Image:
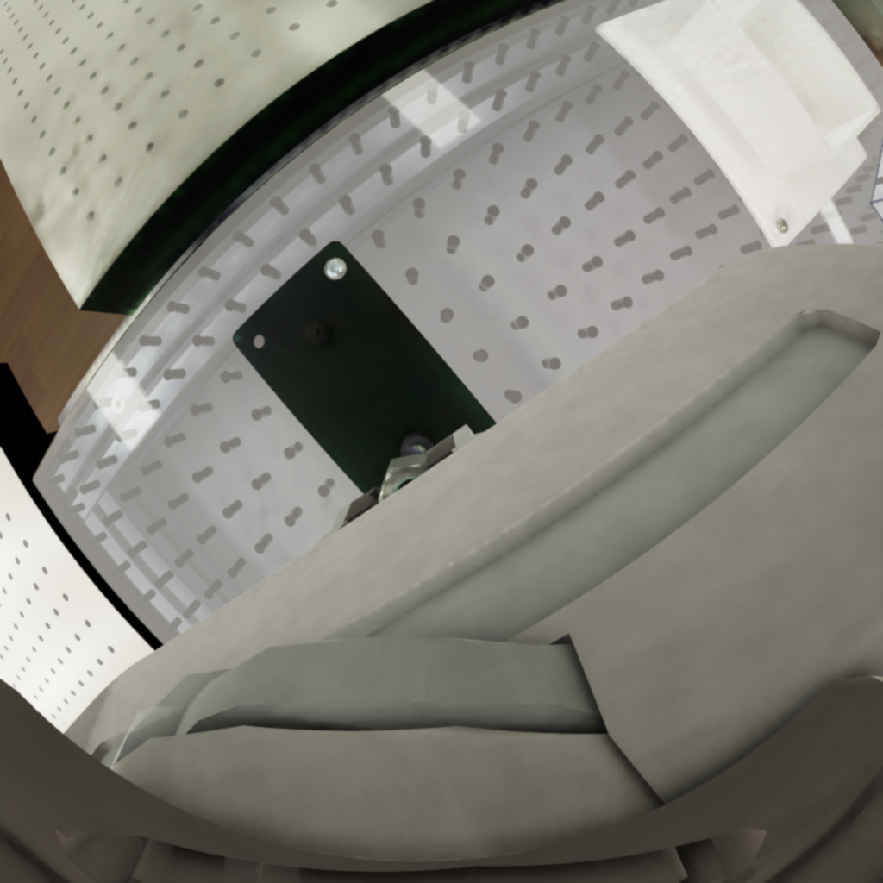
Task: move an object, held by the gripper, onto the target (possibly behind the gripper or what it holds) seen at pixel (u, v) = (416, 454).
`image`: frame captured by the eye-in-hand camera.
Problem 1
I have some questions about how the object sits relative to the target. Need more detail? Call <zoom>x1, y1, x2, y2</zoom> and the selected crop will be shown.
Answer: <zoom>340, 390, 490, 540</zoom>
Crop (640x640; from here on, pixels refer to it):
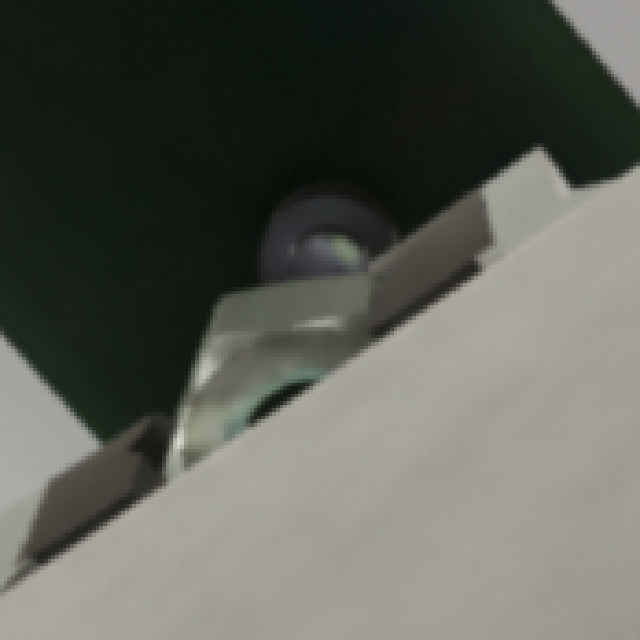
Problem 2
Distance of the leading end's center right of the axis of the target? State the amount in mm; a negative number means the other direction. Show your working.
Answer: Leading end at (319, 402), target at (327, 274)
Gap along the axis ≈ 54.8 mm
Pushed straight on, it lands at (332, 252)
Its miss has a component of 5.0 px right
Scale that way ≈ 9.92 px/mm
Offset = 5.0 / 9.92 = 0.5 mm
=> 0.5
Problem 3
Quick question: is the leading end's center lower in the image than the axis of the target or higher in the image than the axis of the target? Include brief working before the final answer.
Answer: Leading end at (319, 402), target at (327, 274)
Gap along the axis ≈ 54.8 mm
Pushed straight on, it lands at (332, 252)
Its miss has a component of 22.2 px up in the image
Scale that way ≈ 9.72 px/mm
Offset = 22.2 / 9.72 = 2.3 mm
=> higher
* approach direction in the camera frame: [-0.03, -0.18, 0.98]
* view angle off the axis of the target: 12°
